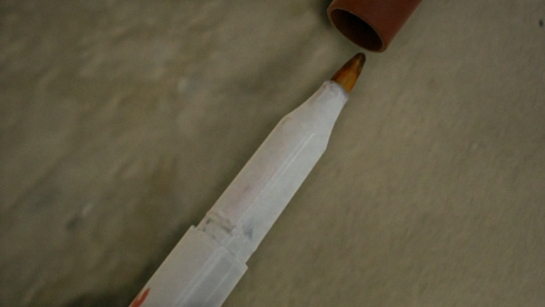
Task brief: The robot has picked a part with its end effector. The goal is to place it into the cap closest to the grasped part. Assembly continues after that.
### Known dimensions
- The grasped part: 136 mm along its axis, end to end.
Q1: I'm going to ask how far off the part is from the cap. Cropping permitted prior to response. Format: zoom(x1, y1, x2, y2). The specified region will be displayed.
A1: zoom(230, 0, 490, 260)
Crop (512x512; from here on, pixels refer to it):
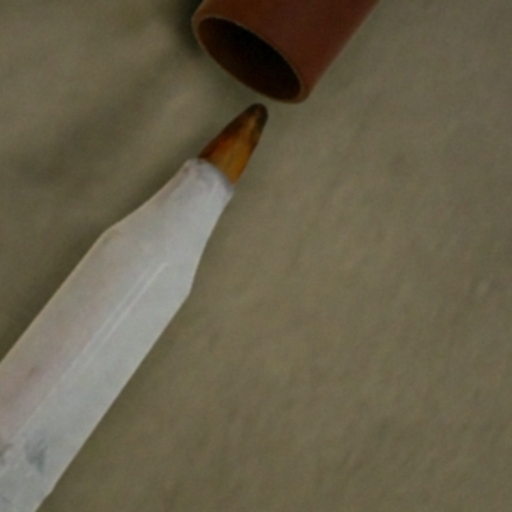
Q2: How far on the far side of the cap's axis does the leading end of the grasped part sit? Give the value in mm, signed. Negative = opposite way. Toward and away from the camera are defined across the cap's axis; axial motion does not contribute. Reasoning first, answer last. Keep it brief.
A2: Leading end at (263, 106), cap at (248, 59)
Gap along the axis ≈ 1.5 mm
Pushed straight in, it lands at (274, 91)
Its miss has a component of 10.9 px farther from the camera
Scale that way ≈ 4.82 px/mm
Offset = 10.9 / 4.82 = 2.3 mm
Answer: 2.3
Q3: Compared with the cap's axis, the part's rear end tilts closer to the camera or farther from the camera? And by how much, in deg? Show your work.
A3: If it were straight, the part would be seen about 70° from end-on
It's seen about 65° from end-on
Its rear end leans 70 - 65 = 5° closer to the camera, so its leading end points farther from the camera
Answer: 5 degrees closer
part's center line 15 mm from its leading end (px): (152, 254)
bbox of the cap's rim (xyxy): [199, 17, 300, 99]
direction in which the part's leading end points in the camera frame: [0.59, -0.78, 0.23]
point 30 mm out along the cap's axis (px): (14, 374)
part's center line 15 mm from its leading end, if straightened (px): (151, 258)
